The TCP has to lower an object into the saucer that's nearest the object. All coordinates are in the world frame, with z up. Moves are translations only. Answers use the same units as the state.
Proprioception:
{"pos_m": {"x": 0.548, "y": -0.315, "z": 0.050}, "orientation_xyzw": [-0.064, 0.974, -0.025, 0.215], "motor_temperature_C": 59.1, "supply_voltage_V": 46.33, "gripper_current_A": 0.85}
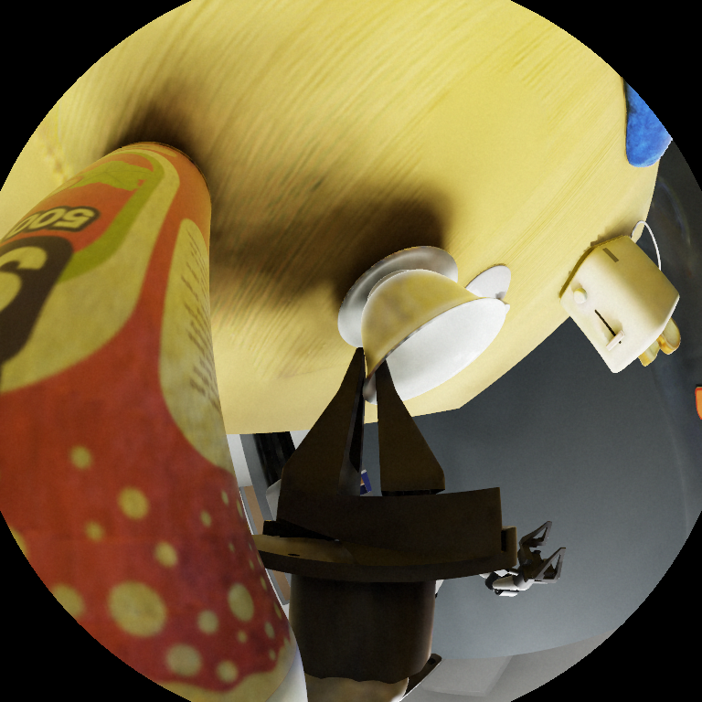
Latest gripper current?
0.85 A

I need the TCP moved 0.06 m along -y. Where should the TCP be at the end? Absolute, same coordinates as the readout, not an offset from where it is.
{"x": 0.548, "y": -0.375, "z": 0.050}
